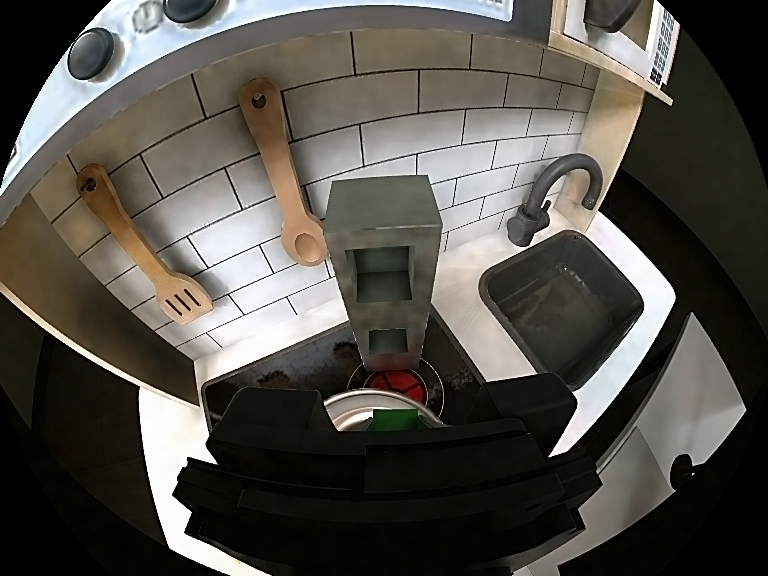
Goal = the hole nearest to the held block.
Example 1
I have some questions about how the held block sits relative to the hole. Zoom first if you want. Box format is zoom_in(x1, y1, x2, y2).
zoom_in(300, 270, 470, 440)
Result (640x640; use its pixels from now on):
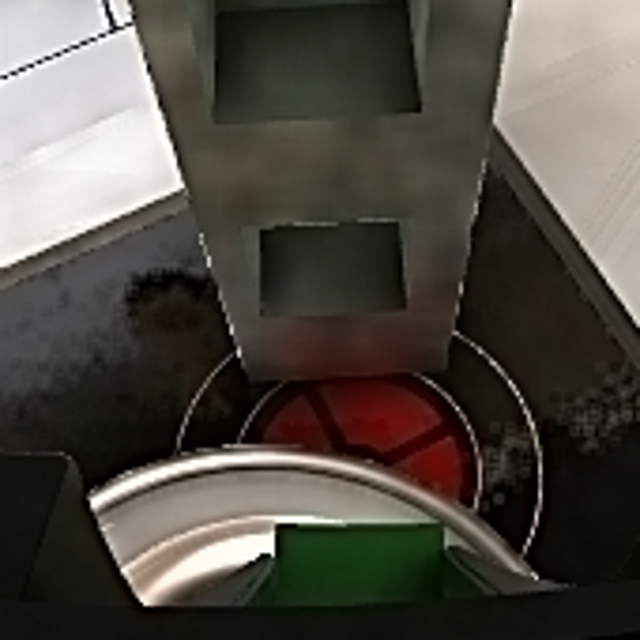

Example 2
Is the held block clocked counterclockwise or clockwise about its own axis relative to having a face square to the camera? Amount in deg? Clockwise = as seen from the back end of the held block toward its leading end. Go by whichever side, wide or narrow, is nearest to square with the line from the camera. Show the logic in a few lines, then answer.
Across its leading end, its midline runs from x=271, y=561 to x=422, y=561
Square to the camera, that would run from x=271, y=564 to x=423, y=558
So it's rolled about 7° clockwise
=> clockwise, 7°

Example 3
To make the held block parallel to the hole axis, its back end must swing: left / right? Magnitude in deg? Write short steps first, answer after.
Leading end at x=347, y=562
10 mm back along its center line: x=349, y=615
If it were straight, that would be at x=350, y=617
The difference has a component of 0.9 px left
At about 5.84 px/mm, that's 0.9 / 5.84 = 0.2 mm
Its back end leans asin(0.2 / 10) = 1° that way, so its leading end points right
=> right, 1°

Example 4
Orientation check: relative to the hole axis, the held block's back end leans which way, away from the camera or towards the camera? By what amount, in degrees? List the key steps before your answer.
If it were straight, the held block would be seen about 82° from end-on
It's seen about 71° from end-on
Its back end leans 82 - 71 = 11° towards the camera, so its leading end points away from the camera
=> towards, 11°

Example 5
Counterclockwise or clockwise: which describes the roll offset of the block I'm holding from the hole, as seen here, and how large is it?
Clockwise, 8°.
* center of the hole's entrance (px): x=330, y=273
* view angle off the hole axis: 65°
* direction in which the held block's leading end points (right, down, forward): [-0.02, -0.69, 0.72]
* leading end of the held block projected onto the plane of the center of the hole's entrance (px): x=331, y=272
